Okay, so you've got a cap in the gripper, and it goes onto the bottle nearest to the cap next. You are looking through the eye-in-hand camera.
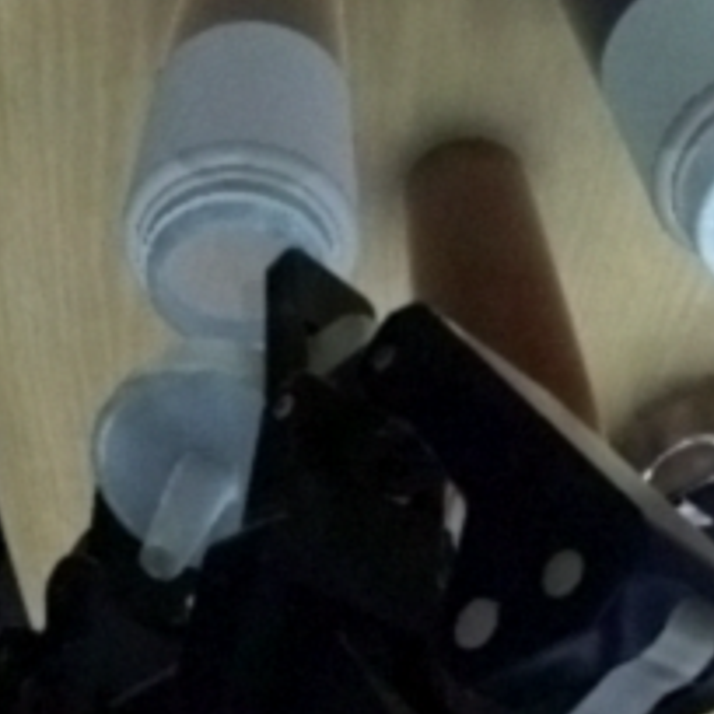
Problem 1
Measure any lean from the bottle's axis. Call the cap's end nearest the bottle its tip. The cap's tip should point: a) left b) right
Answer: a

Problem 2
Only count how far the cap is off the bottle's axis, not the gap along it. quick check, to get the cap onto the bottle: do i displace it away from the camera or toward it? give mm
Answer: toward the camera, 3.9 mm

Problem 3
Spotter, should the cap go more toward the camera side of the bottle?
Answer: Yes

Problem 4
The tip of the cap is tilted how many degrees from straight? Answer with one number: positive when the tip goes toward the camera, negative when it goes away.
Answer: -17°
